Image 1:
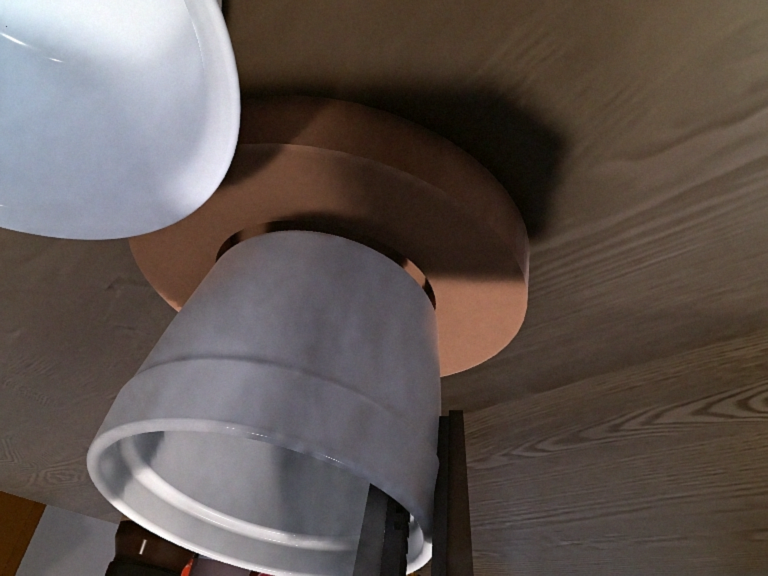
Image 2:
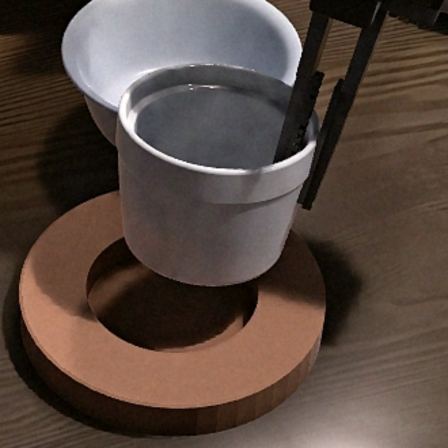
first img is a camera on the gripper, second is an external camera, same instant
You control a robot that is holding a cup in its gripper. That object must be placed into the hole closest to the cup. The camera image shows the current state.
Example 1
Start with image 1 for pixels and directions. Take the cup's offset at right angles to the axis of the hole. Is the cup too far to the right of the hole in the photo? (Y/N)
Y
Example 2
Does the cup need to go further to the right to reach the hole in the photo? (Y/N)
N
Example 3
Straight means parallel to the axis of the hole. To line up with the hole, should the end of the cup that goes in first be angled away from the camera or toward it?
toward
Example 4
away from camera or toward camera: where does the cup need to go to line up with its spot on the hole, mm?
away from camera, 19 mm
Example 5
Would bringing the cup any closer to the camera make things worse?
Yes
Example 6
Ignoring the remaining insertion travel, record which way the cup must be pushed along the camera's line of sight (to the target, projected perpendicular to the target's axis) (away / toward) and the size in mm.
Away, 19 mm
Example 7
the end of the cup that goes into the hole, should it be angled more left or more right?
left
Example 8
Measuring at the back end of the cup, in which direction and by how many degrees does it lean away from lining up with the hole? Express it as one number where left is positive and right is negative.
+2.3°
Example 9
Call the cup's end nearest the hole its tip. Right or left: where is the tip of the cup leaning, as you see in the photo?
right
